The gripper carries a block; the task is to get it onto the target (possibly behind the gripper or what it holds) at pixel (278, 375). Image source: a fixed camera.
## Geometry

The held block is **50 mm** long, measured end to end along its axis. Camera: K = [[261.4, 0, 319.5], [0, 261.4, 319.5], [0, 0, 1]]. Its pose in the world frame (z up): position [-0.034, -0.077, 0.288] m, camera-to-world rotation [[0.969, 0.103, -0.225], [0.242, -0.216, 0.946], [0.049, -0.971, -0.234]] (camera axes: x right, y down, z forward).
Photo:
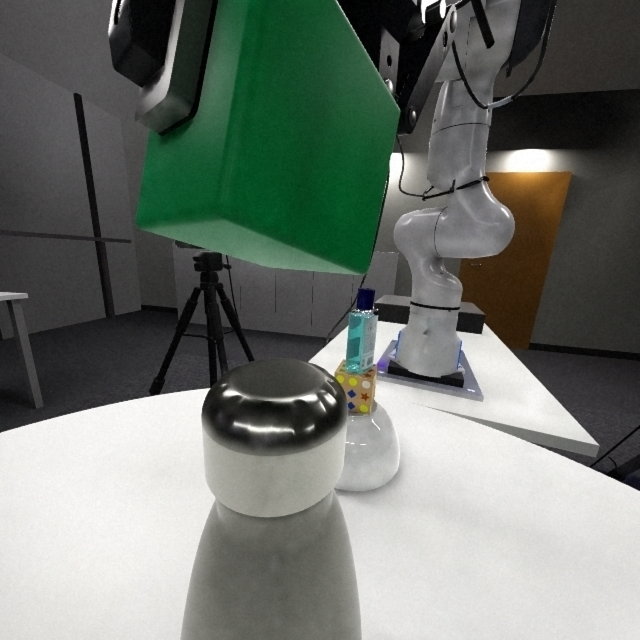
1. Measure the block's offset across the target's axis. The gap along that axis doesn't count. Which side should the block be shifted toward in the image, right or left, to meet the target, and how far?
Right, 6.8 mm
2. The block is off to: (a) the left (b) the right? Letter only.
a
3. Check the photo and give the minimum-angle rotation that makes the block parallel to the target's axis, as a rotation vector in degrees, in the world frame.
[12, -6, 0]
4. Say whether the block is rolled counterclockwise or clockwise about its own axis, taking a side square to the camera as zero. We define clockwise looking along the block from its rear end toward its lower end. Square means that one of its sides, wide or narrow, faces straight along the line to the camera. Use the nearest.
Counterclockwise
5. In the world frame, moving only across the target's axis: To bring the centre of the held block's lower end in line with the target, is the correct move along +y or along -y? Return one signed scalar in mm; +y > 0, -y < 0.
-5.5
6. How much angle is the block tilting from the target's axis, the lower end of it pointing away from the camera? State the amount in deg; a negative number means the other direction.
-8
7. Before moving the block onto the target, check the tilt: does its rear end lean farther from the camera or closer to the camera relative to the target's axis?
Farther
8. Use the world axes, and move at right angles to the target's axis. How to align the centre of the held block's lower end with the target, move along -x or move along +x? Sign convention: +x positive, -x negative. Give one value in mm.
10.1
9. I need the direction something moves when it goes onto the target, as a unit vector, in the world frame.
[0.00, 0.00, -1.00]
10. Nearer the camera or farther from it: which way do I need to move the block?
Nearer the camera.
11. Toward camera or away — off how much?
9.3 mm away from the camera.
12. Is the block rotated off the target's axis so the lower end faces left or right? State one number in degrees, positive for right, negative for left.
-10
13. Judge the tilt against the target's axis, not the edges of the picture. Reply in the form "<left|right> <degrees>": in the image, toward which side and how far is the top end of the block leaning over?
right 10
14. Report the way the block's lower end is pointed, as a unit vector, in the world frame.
[-0.10, -0.21, -0.97]
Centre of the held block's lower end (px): [255, 253]
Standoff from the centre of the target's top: 35.0 mm
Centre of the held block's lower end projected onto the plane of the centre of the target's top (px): [256, 363]
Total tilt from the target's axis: 13 degrees
